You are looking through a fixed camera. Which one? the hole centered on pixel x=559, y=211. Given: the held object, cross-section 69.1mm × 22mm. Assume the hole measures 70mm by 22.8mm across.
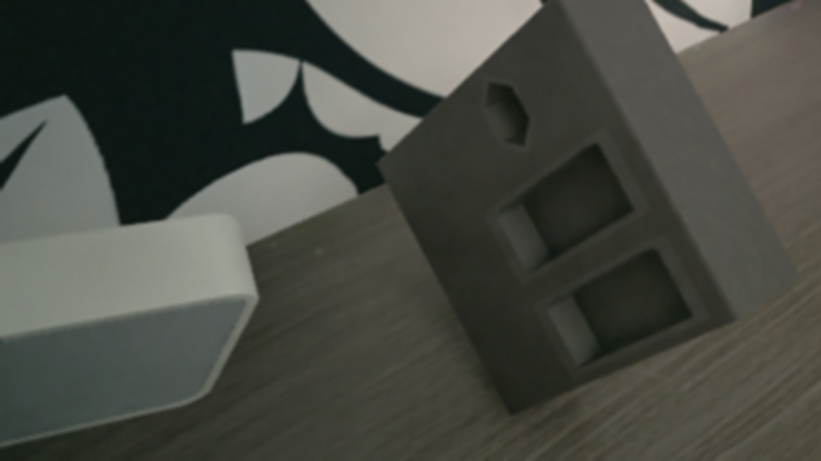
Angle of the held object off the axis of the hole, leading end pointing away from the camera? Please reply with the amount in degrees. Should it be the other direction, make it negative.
-2
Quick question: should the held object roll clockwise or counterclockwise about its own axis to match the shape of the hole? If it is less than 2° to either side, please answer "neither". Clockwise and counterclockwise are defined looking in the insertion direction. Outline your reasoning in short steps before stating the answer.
Across its leading end, its midline runs from [214, 271] to [234, 348]
Matched to the hole, that would run from [216, 269] to [232, 351]
So it's rolled about 11° counterclockwise
=> clockwise
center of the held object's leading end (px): [224, 309]
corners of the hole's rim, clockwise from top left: [494, 212], [596, 139], [634, 210], [527, 274]
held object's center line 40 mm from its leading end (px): [46, 343]
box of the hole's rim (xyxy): [494, 139, 634, 274]
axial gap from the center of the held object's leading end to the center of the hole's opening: 100.0 mm
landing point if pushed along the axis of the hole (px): [533, 163]
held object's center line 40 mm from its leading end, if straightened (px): [60, 387]
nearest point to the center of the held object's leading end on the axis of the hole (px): [254, 369]
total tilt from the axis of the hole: 16°
